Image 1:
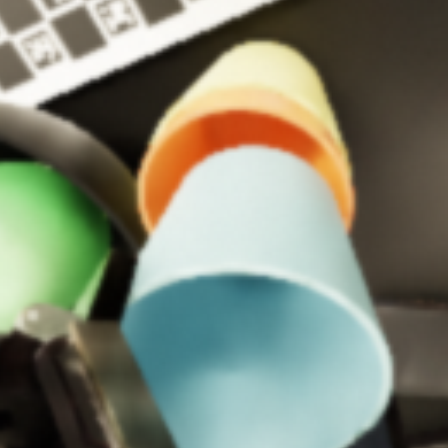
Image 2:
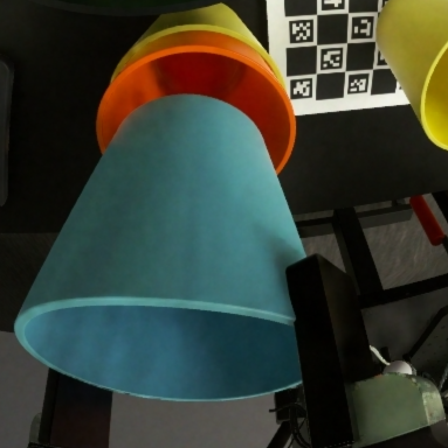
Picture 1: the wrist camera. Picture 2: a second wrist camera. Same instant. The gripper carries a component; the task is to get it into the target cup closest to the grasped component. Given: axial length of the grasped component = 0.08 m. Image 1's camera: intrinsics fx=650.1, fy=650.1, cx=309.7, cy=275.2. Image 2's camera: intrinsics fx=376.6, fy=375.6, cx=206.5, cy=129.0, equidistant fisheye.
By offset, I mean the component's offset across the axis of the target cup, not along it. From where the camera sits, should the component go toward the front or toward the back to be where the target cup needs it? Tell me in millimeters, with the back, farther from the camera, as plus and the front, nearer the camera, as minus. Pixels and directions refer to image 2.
-4 mm
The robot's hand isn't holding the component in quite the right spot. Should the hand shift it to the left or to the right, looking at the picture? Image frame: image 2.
It should shift it to the right.
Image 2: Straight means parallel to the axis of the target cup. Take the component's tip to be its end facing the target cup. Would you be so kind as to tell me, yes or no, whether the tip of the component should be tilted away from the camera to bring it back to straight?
Yes
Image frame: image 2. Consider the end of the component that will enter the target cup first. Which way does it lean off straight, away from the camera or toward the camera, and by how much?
Toward the camera, 2°
